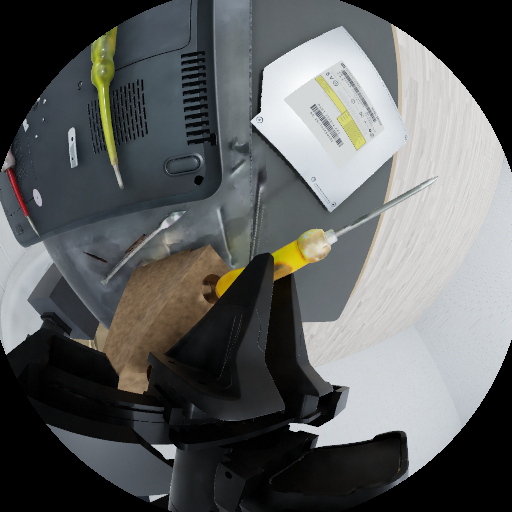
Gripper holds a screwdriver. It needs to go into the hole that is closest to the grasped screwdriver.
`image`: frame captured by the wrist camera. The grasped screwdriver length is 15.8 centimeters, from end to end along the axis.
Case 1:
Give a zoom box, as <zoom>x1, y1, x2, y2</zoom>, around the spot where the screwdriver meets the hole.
<zoom>160, 190, 330, 360</zoom>
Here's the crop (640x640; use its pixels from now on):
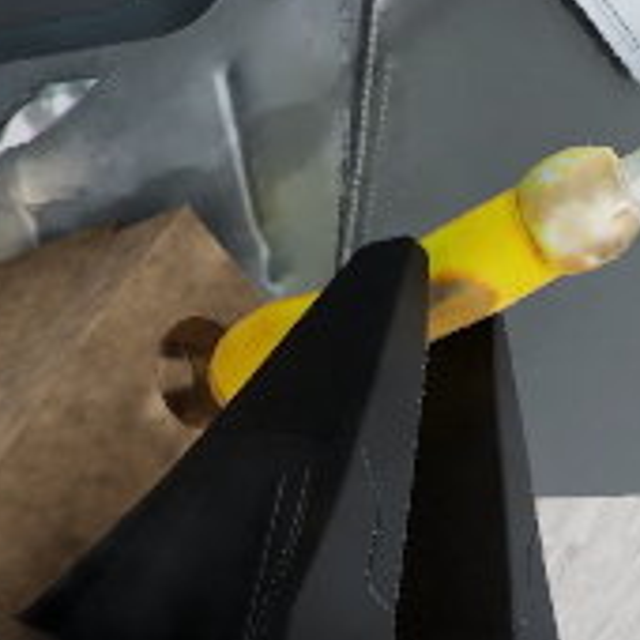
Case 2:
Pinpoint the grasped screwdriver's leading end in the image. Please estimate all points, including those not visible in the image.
(231, 387)
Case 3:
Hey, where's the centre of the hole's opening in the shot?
(204, 372)
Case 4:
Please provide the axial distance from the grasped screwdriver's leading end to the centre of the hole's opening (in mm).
7
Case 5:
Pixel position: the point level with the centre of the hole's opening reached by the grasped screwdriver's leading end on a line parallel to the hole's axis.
(209, 388)
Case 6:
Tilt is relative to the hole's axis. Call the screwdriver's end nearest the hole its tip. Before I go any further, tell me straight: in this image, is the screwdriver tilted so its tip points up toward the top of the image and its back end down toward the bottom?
No
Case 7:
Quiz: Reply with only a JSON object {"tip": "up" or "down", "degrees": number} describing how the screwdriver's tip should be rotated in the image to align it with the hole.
{"tip": "up", "degrees": 16}
